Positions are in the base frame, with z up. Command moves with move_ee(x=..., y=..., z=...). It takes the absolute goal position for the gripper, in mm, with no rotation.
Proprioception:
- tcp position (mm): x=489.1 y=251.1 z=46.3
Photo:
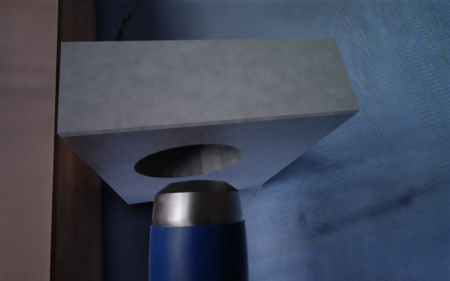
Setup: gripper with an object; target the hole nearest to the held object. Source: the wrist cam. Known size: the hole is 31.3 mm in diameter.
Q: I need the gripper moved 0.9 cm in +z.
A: move_ee(x=489.1, y=251.1, z=55.3)
